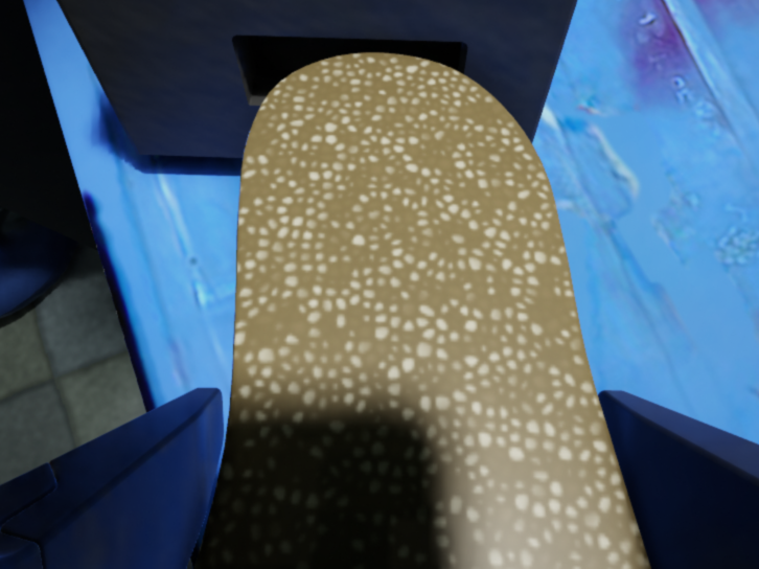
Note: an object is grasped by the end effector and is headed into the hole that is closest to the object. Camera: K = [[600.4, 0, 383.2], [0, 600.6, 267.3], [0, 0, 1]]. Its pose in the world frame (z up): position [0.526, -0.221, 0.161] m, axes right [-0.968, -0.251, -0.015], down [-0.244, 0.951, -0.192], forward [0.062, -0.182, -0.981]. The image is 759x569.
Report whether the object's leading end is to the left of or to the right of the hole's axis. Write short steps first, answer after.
Leading end at (384, 78), hole at (351, 75)
Gap along the axis ≈ 3.2 mm
Pushed straight in, it lands at (384, 70)
Its miss has a component of 33.1 px to the right
Scale that way ≈ 3.92 px/mm
Offset = 33.1 / 3.92 = 8.4 mm
=> right
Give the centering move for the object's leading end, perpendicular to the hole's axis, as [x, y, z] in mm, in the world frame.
[8.3, 2.6, -2.1]
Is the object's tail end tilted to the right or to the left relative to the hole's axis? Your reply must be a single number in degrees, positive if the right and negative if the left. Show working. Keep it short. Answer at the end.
Leading end at (384, 78)
50 mm back along its center line: (380, 246)
If it were straight, that would be at (374, 246)
The difference has a component of 6.1 px to the right
At about 4.79 px/mm, that's 6.1 / 4.79 = 1.3 mm
Its tail end leans asin(1.3 / 50) = 1° that way, so its leading end points to the left
=> 1
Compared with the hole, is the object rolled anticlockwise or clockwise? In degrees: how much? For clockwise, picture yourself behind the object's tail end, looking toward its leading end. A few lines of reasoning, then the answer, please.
Across its leading end, its midline runs from (344, 76) to (424, 81)
Matched to the hole, that would run from (344, 78) to (424, 79)
So it's rolled about 3° clockwise
=> 3° clockwise
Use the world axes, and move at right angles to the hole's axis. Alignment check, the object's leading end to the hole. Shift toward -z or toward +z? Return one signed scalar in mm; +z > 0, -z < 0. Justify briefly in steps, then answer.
Move to the right ≈ -8.4 mm, along [-0.98, -0.19, -0.08]
Move further from the camera ≈ 2.9 mm, along [0.01, 0.34, -0.94]
z: -8.4 × -0.08 + 2.9 × -0.94 = -2.1 mm
=> -2.1
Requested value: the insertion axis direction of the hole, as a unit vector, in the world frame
[0.20, -0.92, -0.33]
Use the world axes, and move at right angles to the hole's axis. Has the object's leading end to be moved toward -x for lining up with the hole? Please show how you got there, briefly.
Move to the right ≈ -8.4 mm, along [-0.98, -0.19, -0.08]
Move further from the camera ≈ 2.9 mm, along [0.01, 0.34, -0.94]
x: -8.4 × -0.98 + 2.9 × 0.01 = 8.3 mm
=> no
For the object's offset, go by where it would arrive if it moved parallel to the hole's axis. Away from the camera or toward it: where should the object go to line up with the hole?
Away from it
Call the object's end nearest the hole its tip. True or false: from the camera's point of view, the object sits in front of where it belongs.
True
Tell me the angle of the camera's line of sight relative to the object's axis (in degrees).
42
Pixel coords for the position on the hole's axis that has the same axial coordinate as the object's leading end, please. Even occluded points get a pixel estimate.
(350, 84)
